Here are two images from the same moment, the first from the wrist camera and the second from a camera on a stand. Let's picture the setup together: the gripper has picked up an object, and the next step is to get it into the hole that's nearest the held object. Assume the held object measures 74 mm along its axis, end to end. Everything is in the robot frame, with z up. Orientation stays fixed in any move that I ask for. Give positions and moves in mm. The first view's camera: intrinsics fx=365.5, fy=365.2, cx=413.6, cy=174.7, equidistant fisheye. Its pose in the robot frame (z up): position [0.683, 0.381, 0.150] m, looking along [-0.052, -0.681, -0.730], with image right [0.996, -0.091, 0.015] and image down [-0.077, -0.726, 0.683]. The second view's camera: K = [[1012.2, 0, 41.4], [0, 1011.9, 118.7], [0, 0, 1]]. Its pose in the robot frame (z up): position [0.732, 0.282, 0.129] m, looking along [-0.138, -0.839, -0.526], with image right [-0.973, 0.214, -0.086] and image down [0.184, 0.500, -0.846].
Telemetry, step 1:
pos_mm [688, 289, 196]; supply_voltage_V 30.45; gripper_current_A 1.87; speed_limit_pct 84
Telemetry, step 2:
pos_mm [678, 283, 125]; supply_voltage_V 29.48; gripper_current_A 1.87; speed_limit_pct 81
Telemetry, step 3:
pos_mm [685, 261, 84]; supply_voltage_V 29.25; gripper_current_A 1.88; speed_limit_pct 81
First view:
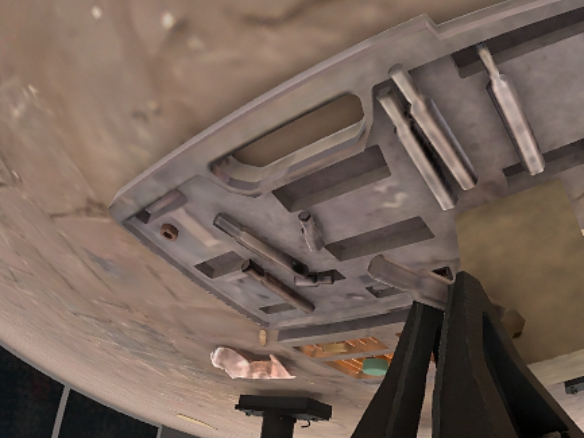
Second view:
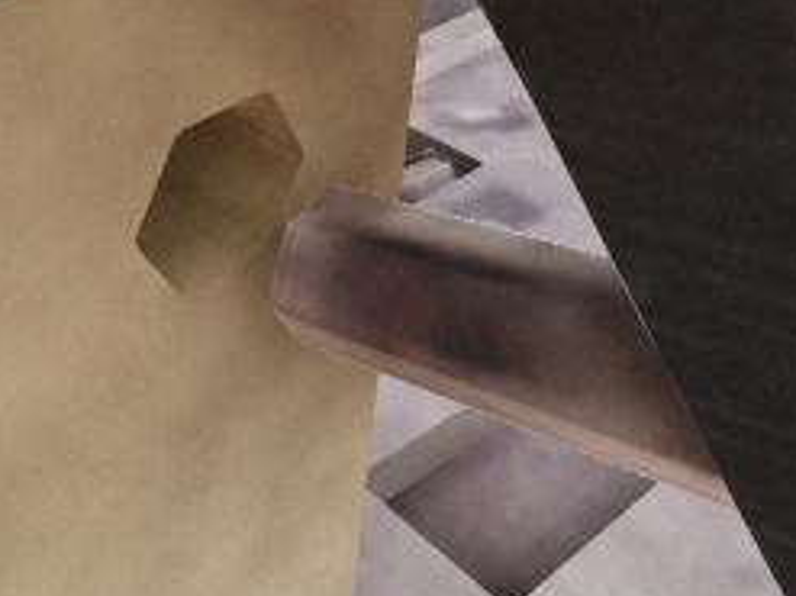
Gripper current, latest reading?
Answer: 1.88 A
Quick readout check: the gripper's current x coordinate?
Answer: 685 mm
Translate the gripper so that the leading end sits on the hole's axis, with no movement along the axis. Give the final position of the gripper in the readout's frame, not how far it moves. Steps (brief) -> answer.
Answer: Now at [685, 261, 84]
Move by [4, 2, 6]
x: 685 + 4 = 689
y: 261 + 2 = 263
z: 84 + 6 = 90
=> [689, 263, 90]
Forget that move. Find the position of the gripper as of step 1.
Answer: [688, 289, 196]
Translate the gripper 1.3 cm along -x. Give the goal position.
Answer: [672, 261, 84]
